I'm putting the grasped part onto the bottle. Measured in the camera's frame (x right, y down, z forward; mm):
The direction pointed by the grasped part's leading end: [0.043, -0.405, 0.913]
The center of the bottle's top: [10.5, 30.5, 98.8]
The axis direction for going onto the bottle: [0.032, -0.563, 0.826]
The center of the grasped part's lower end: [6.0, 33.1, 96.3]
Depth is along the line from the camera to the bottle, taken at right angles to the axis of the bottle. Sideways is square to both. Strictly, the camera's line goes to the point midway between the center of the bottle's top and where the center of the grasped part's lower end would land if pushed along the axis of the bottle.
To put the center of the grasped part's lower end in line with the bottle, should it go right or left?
Right
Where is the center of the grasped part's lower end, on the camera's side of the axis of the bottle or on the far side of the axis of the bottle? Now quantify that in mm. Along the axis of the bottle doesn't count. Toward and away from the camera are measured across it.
0.4 mm to the far side
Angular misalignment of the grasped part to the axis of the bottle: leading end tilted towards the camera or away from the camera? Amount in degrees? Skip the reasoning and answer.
10° away
